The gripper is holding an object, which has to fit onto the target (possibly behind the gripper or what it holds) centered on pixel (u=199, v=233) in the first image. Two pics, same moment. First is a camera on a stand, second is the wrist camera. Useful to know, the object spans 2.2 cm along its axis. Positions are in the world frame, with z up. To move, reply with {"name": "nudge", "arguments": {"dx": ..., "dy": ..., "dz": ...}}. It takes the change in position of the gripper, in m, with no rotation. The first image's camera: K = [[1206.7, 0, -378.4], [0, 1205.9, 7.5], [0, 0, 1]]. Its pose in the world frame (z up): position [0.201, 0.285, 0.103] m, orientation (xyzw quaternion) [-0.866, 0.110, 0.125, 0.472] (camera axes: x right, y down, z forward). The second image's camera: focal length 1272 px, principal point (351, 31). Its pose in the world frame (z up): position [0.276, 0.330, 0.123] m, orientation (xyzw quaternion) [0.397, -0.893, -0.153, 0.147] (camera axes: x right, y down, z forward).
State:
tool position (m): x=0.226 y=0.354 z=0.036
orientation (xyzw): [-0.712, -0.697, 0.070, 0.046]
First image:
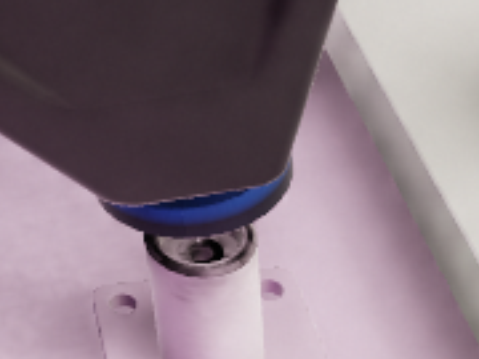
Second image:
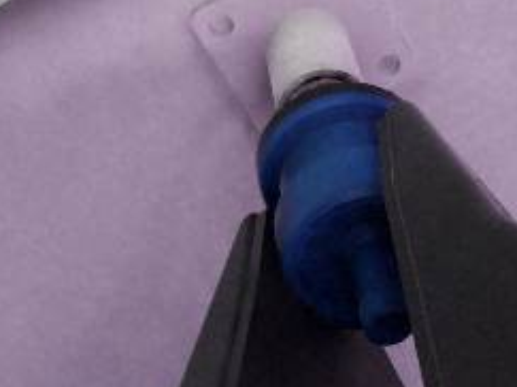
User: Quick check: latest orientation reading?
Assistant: [-0.712, -0.697, 0.070, 0.046]

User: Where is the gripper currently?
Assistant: x=0.226 y=0.354 z=0.036

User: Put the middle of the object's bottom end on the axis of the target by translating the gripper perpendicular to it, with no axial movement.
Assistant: {"name": "nudge", "arguments": {"dx": 0.000, "dy": 0.000, "dz": 0.000}}

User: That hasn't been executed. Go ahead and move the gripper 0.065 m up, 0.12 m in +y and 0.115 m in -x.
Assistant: {"name": "nudge", "arguments": {"dx": -0.115, "dy": 0.120, "dz": 0.065}}
